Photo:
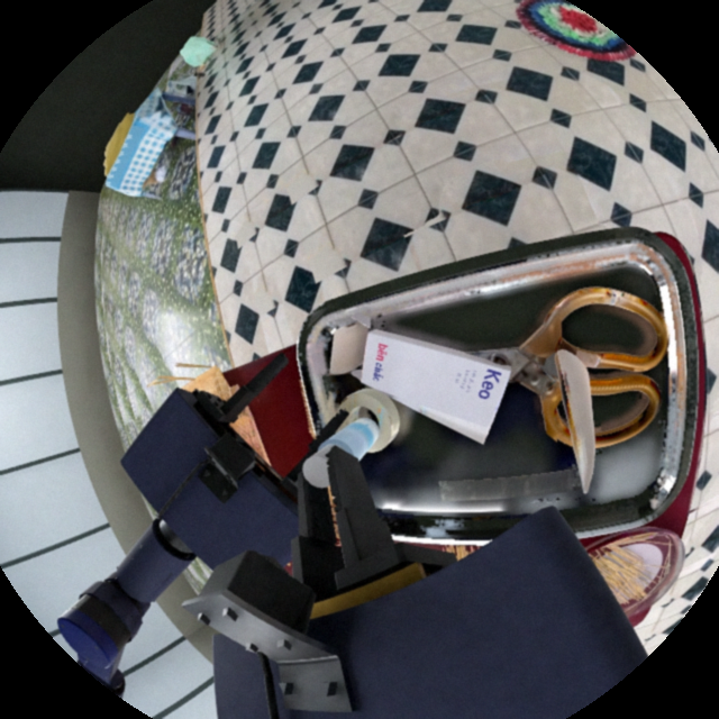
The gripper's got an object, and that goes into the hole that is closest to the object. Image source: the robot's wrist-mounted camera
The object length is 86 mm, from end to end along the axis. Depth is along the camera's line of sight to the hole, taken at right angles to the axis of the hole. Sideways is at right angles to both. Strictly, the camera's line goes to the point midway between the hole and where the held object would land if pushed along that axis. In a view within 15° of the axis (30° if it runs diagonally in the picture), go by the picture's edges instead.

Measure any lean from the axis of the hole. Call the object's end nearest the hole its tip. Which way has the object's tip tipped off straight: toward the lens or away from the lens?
Away from the lens, by 15°.

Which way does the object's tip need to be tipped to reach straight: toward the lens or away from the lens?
Toward the lens, by 15°.

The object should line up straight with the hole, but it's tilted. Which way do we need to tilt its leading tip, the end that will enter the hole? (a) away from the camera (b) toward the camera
b

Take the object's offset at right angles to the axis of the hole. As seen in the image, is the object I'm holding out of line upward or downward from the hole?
downward

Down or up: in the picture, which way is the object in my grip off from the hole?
down

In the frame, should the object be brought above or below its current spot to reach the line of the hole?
Above
